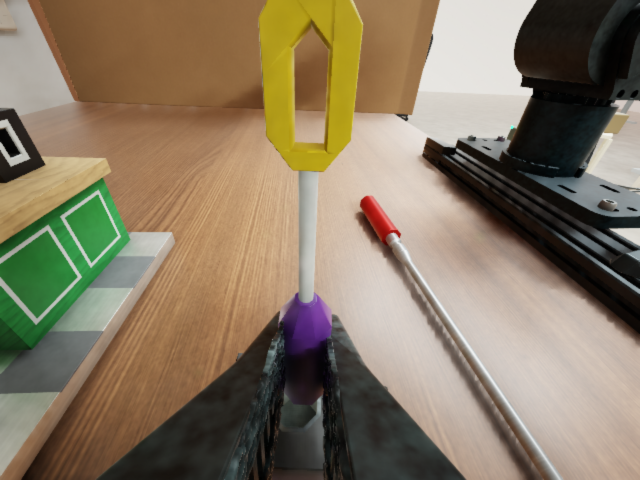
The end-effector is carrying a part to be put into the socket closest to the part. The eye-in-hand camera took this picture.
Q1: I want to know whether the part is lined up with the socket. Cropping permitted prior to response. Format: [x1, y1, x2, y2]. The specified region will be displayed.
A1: [230, 300, 400, 470]
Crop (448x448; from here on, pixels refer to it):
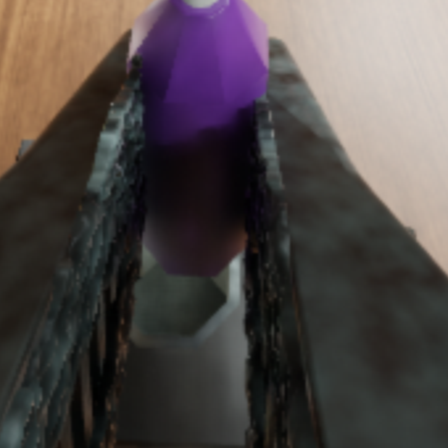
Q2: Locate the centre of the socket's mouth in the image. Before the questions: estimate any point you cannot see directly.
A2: [173, 270]
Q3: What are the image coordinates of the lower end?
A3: [195, 225]
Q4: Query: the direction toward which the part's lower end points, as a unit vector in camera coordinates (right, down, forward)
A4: [-0.04, 0.83, 0.56]
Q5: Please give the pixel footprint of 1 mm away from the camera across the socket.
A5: 7.4
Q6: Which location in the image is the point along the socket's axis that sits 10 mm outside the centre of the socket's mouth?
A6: [173, 236]
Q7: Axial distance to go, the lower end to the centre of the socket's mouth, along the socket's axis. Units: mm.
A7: 9.3 mm
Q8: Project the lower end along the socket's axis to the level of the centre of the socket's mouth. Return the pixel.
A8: [195, 256]
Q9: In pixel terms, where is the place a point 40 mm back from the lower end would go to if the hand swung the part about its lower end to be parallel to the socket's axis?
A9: [200, 39]
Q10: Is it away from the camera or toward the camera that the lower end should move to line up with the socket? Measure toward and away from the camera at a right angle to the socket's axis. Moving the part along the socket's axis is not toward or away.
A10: toward
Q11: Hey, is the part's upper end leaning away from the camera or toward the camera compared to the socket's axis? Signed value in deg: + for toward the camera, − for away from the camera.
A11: -1
